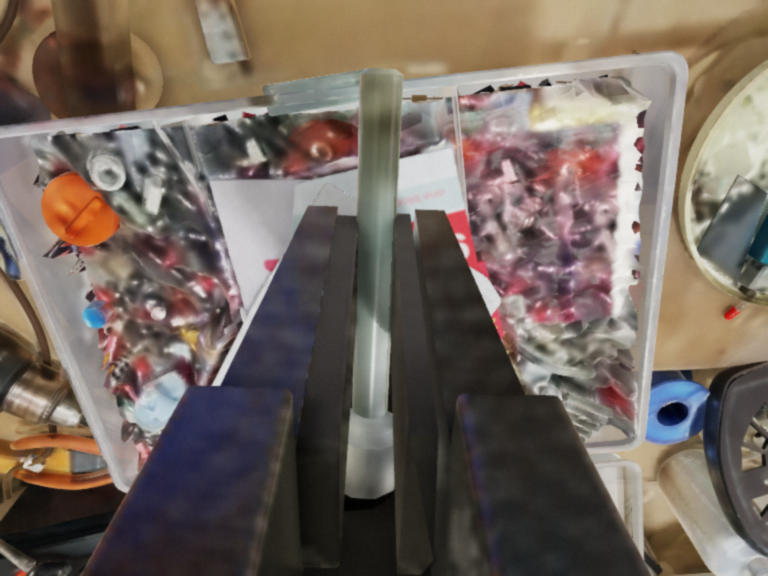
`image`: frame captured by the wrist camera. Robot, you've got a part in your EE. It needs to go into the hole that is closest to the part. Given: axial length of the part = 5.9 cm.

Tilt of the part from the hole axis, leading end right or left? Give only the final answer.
Left
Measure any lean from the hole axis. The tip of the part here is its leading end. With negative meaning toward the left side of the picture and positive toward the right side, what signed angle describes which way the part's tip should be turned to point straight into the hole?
+9°
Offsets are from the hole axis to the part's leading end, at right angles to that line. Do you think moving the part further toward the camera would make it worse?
Yes
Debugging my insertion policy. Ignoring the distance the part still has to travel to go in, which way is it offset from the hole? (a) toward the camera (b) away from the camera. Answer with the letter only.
a
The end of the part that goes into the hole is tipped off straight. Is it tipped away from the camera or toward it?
toward
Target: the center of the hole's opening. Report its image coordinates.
x=358, y=479
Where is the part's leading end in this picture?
x=363, y=482
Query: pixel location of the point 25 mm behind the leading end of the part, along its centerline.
x=373, y=333
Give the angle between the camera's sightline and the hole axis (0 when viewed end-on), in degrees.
46 degrees
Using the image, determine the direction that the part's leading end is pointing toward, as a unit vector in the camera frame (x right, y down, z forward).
[-0.07, 0.94, 0.34]
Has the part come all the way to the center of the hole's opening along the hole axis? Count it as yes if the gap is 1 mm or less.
No
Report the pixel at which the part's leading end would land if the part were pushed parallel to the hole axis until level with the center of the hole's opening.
x=367, y=511
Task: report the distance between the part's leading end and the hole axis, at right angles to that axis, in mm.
7.1 mm
